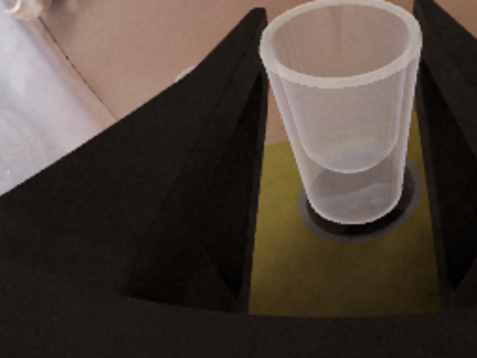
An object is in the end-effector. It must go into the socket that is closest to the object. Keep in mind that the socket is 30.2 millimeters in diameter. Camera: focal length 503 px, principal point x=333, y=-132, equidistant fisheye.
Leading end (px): x=354, y=190
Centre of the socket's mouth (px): x=359, y=192
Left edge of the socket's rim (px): x=307, y=211
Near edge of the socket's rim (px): x=377, y=231
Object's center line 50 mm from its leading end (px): x=340, y=37
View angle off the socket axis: 40°
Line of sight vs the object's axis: 40°
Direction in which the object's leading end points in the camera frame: [0.08, 0.97, 0.23]
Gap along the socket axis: 6 mm
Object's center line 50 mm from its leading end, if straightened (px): x=293, y=45
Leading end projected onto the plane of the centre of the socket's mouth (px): x=359, y=202
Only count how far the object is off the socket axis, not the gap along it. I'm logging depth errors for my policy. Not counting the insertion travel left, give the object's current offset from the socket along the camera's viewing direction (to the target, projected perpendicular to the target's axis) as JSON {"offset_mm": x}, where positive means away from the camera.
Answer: {"offset_mm": -4}
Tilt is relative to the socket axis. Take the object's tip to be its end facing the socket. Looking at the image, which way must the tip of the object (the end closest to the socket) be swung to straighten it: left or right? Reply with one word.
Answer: right
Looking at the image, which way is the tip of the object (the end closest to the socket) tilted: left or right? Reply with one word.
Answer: left
